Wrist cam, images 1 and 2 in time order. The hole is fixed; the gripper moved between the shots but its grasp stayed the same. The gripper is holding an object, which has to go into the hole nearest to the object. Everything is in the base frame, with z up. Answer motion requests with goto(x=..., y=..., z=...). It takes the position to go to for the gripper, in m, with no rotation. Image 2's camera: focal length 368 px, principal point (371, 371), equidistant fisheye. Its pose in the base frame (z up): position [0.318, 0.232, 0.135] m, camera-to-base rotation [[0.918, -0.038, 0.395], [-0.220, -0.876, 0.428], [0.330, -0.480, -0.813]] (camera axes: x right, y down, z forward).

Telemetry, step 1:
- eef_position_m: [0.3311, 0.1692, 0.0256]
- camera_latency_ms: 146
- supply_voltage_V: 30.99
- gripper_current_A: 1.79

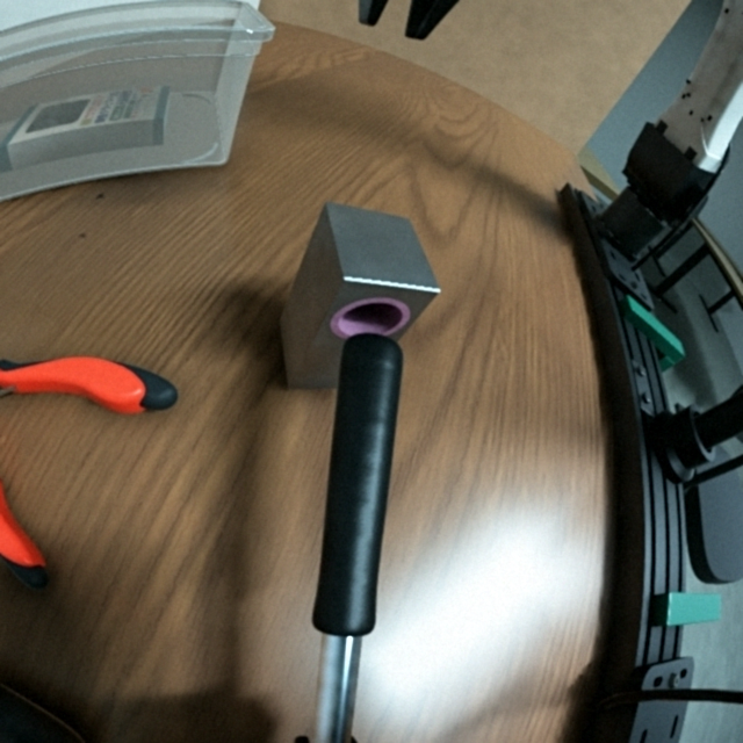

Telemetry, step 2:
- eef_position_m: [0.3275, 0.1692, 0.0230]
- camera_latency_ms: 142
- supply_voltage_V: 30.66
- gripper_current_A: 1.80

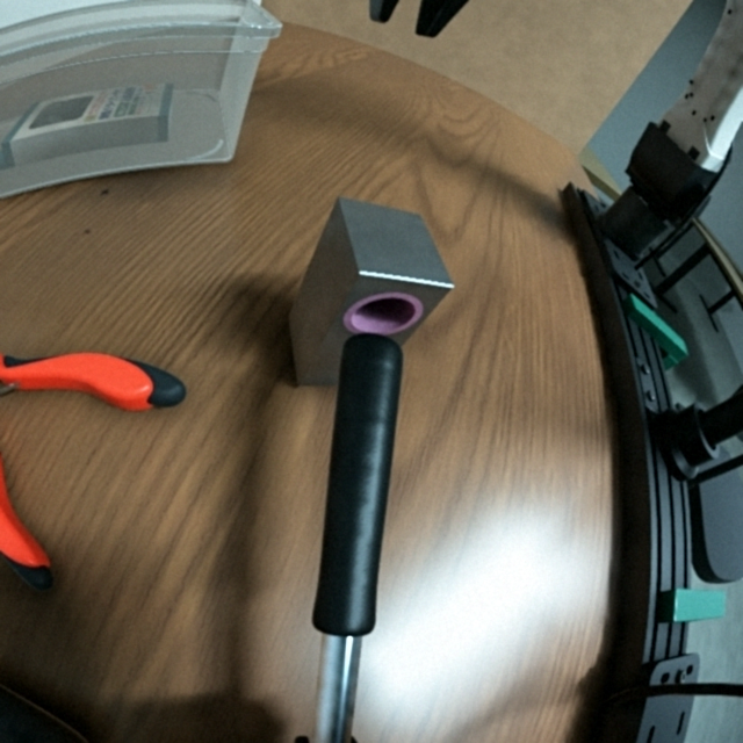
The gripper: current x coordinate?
0.3275 m

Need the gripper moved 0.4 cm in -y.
goto(x=0.3275, y=0.1652, z=0.0230)

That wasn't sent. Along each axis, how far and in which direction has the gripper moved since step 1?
[-0.0036, 0.0000, -0.0026]
